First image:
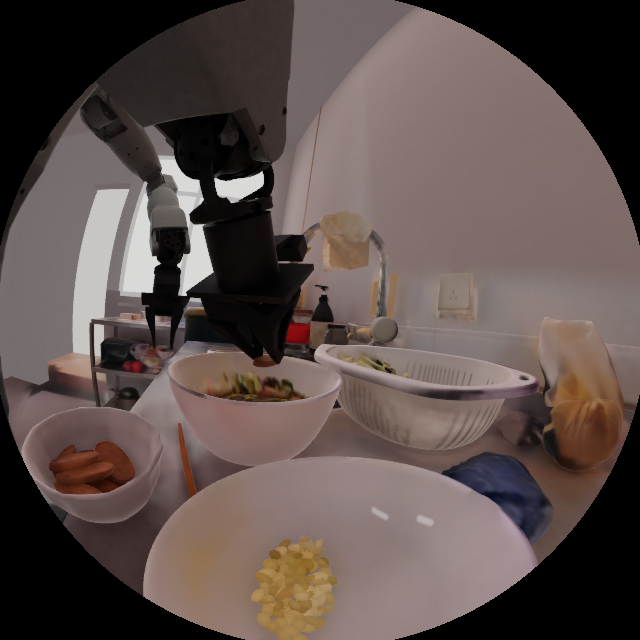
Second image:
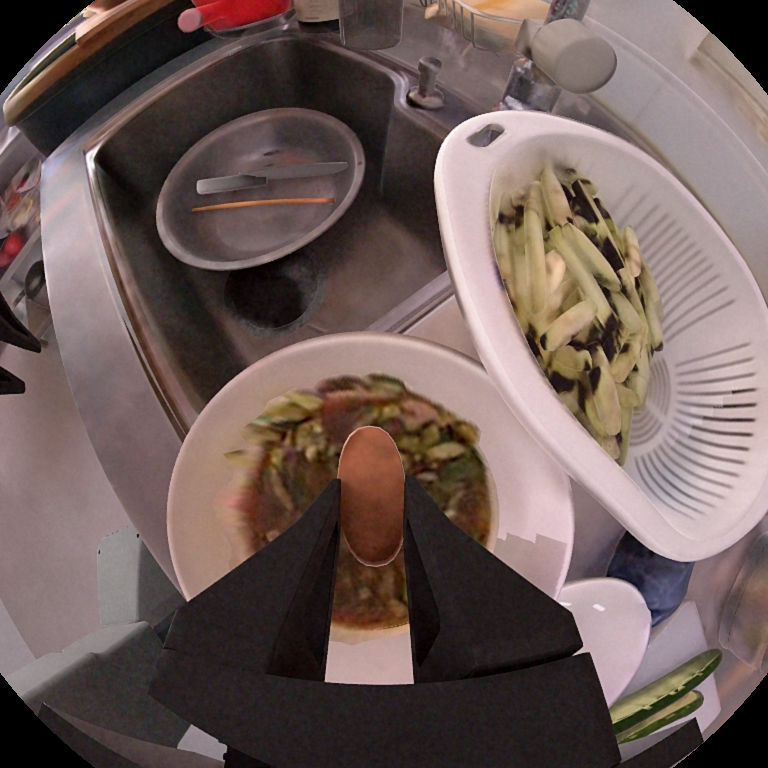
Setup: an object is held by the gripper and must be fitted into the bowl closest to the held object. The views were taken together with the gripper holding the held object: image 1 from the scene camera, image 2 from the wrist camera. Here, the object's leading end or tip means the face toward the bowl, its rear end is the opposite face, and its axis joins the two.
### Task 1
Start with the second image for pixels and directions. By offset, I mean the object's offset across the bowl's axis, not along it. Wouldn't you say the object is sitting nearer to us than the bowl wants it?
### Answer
Yes
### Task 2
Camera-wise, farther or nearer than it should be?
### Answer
Nearer
